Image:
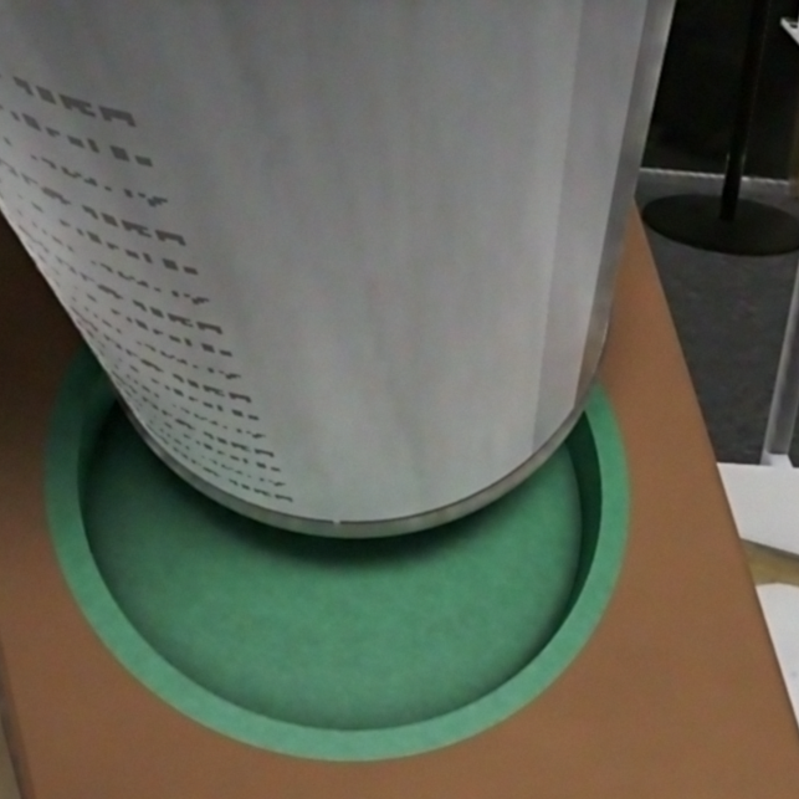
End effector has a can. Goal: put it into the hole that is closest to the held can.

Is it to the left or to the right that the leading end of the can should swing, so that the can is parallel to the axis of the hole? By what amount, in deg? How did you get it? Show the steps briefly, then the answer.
Leading end at (357, 292)
50 mm back along its center line: (313, 55)
If it were straight, that would be at (400, 50)
The difference has a component of 84.6 px to the left
At about 10.86 px/mm, that's 84.6 / 10.86 = 7.8 mm
Its back end leans asin(7.8 / 50) = 9° that way, so its leading end points to the right
Answer: left, 9°

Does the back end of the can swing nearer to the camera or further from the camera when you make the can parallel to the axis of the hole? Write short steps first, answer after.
Leading end at (357, 292)
50 mm back along its center line: (313, 55)
If it were straight, that would be at (400, 50)
The difference has a component of 24.1 px nearer to the camera
At about 8.95 px/mm, that's 24.1 / 8.95 = 2.7 mm
Its back end leans asin(2.7 / 50) = 3° that way, so its leading end points further from the camera
Answer: further

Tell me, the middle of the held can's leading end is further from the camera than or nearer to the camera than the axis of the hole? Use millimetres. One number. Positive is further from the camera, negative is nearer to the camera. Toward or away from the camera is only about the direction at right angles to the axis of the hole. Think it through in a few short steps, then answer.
Leading end at (357, 292), hole at (352, 476)
Gap along the axis ≈ 7.5 mm
Pushed straight in, it lands at (353, 318)
Its miss has a component of 153.9 px further from the camera
Scale that way ≈ 6.94 px/mm
Offset = 153.9 / 6.94 = 22.2 mm
Answer: 22.2

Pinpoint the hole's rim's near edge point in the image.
(303, 726)

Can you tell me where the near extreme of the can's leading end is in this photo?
(311, 534)

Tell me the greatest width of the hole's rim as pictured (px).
528 px

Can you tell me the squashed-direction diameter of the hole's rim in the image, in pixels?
482 px

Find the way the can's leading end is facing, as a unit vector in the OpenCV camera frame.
[-0.10, 0.21, 0.97]

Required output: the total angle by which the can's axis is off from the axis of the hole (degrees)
9°
